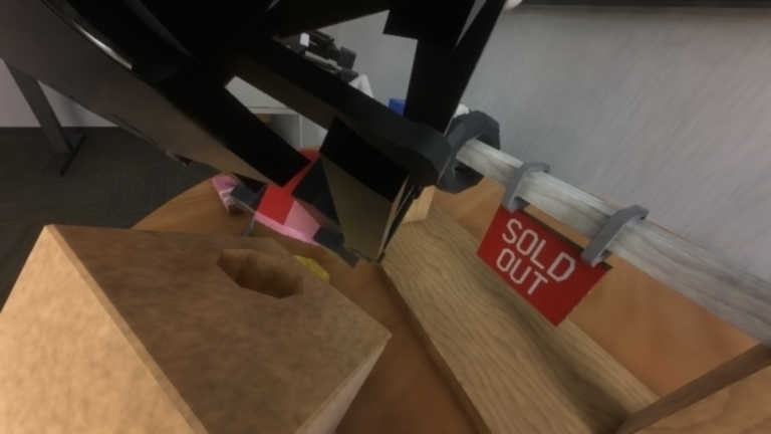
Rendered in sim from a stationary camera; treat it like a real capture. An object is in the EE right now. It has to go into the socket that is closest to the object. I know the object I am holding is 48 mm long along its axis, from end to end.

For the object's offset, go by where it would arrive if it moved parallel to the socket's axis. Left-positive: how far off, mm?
-1.8 mm
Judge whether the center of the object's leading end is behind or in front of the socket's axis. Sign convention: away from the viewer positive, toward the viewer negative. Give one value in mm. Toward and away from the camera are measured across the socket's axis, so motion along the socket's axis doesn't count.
+1.6
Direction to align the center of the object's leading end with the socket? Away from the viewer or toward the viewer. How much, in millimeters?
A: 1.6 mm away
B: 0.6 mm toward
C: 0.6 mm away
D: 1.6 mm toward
D
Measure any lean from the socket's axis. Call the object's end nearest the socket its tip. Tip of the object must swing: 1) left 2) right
1
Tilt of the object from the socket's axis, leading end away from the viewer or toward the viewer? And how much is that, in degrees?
Toward, 6 degrees
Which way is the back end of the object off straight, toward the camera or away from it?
Away from the camera, by 6°.
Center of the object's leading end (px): (294, 230)
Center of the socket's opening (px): (264, 271)
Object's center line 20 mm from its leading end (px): (324, 166)
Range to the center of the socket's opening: 8.0 cm
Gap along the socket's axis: 13.6 mm
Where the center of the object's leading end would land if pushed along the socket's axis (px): (271, 271)
